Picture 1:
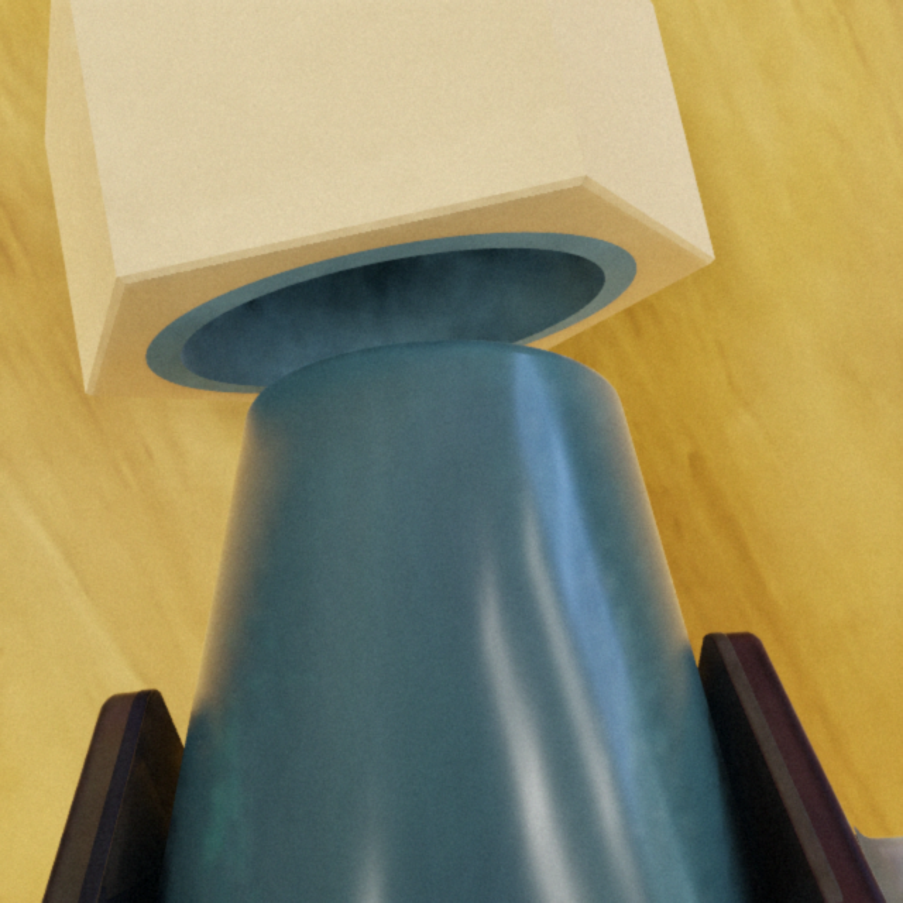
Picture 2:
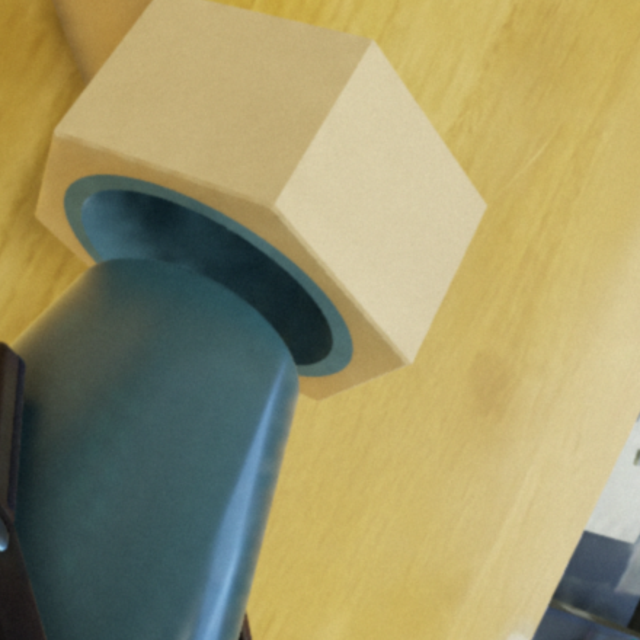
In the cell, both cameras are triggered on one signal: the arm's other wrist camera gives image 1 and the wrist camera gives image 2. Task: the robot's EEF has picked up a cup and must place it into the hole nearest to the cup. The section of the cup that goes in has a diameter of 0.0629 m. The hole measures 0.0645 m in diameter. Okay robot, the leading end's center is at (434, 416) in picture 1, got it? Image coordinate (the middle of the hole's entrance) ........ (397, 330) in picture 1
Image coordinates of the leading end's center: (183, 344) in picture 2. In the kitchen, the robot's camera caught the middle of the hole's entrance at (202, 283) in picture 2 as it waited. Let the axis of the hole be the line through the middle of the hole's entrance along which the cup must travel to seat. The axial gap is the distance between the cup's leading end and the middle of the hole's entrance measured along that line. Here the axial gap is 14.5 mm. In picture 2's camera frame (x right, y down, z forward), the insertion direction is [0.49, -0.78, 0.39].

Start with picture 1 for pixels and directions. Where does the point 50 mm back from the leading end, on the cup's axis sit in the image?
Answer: (451, 771)

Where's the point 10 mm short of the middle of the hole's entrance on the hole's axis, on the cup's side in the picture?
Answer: (410, 393)

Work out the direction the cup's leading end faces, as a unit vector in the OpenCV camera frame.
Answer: [-0.05, -0.95, 0.32]

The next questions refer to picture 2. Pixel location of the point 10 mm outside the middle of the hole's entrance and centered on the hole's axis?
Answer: (180, 319)

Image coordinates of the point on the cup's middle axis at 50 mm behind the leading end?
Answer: (71, 543)

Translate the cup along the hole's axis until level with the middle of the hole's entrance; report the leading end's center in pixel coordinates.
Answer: (215, 292)

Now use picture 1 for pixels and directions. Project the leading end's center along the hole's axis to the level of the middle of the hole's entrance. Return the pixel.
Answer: (415, 323)

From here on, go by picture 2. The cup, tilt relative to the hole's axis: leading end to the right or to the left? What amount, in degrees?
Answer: Left, 1 deg

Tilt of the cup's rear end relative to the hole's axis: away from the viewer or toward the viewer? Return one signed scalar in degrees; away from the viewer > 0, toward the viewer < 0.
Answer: -15

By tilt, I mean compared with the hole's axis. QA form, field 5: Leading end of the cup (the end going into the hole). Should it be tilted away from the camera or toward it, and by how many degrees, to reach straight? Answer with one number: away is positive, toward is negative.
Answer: -15°

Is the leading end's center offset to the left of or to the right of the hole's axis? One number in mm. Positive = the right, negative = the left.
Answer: +3.6
